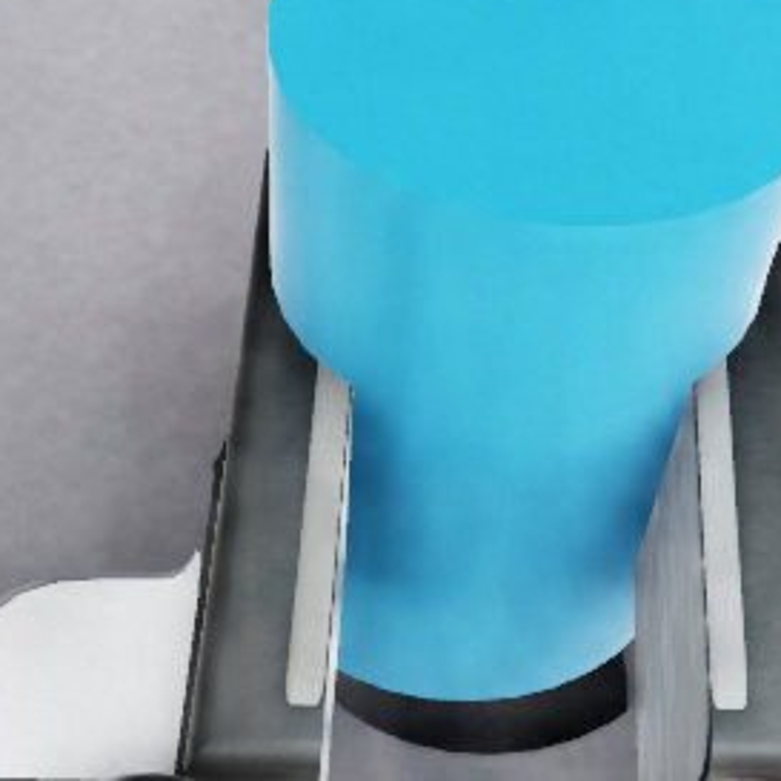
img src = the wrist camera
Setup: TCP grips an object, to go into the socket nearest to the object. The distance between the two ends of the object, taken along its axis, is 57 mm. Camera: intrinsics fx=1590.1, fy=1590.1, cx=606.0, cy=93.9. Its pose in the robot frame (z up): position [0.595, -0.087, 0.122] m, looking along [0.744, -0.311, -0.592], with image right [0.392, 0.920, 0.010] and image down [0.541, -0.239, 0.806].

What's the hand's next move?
Tilt the object's tail end 4° toward the camera, pivoting on its leading end. Shift the object 3.0 mm right. Then slide it straight in.

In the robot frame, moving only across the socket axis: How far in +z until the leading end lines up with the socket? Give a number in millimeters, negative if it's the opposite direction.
1.0

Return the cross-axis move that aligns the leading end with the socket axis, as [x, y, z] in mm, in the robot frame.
[1.5, 2.4, 1.0]

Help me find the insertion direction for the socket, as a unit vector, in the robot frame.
[0.84, -0.54, 0.00]

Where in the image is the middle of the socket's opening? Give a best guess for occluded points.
(491,592)

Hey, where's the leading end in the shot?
(467,542)

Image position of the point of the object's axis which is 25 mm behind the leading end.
(507,373)

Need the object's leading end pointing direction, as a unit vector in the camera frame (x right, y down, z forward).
[-0.17, 0.65, 0.74]

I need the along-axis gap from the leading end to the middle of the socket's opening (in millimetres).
8.1 mm

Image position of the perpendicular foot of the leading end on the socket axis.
(503,556)

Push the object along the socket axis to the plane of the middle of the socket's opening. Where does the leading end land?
(457,578)

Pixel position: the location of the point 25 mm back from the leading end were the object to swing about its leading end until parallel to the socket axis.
(507,401)
